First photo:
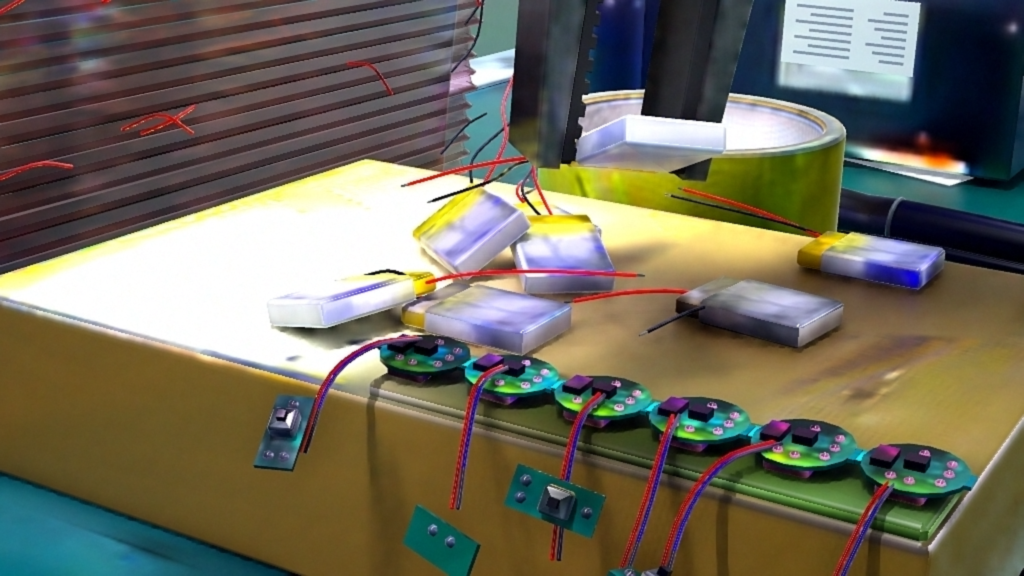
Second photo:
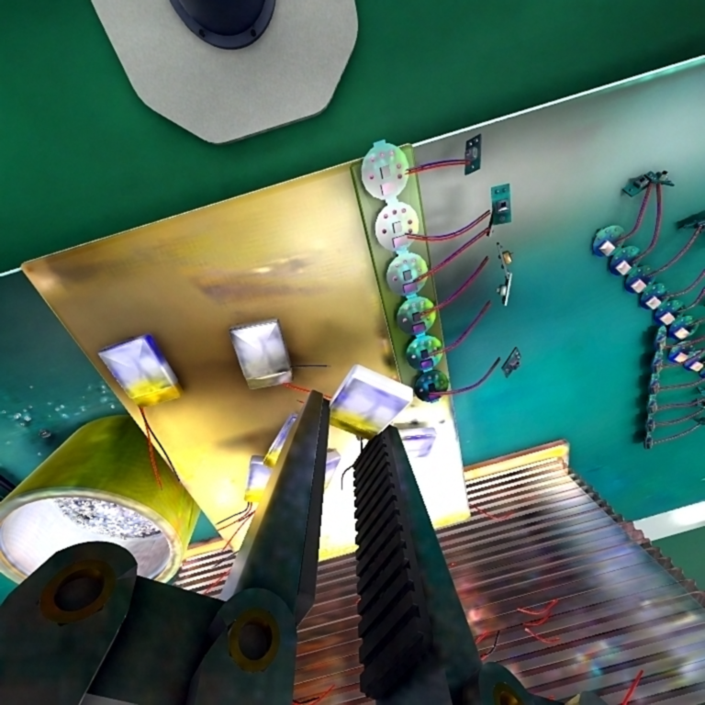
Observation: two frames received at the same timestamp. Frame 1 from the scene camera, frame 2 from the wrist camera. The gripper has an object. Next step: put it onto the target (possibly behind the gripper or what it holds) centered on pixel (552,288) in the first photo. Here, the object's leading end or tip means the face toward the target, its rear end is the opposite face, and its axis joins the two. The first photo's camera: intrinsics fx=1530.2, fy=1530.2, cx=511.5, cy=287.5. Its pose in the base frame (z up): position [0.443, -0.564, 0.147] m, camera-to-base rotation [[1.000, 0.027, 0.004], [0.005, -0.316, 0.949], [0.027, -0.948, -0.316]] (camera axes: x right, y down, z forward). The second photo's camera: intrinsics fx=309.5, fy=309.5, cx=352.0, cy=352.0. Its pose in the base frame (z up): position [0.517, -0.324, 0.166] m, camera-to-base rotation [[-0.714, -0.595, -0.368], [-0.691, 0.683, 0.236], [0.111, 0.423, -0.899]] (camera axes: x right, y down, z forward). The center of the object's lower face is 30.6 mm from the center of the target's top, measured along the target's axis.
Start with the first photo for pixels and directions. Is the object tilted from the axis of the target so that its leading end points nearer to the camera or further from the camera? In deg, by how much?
24° nearer
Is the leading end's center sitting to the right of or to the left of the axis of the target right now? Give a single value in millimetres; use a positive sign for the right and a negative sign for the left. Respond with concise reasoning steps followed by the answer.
Leading end at (537, 182), target at (552, 288)
Gap along the axis ≈ 30.6 mm
Pushed straight on, it lands at (532, 329)
Its miss has a component of 19.0 px to the left
Scale that way ≈ 4.76 px/mm
Offset = 19.0 / 4.76 = 4.0 mm
So: -4.0
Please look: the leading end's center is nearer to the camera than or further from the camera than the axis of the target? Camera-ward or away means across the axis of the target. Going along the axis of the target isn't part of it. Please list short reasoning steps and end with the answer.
The first photo: leading end at (537, 182), target at (552, 288)
The second photo: leading end at (362, 442), target at (309, 428)
Let g be the gap along the axis, d the offset away from the first photo's camera, and s the offset to the right in the first photo
s ≈ -4.0 mm
In the first photo it looks 20.5 mm out along the axis: 0.95 g + 0.32 d = 20.5
In the second photo it looks 20.8 mm across the axis (right is positive): -0.66 d - 0.75 s = 20.8
Solving: g = 30.7 mm, d = -27.0 mm
So: Nearer
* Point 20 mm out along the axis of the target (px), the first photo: (556, 199)
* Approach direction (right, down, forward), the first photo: [-0.03, 0.95, 0.32]
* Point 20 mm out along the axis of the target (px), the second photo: (309, 458)
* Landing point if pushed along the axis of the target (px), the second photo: (353, 398)
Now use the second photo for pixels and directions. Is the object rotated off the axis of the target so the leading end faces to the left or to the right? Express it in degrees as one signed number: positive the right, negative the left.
17
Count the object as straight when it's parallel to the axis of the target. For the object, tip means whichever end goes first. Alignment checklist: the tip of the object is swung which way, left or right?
right
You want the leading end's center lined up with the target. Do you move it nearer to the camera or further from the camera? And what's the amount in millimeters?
15.1 mm further
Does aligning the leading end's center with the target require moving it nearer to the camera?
No
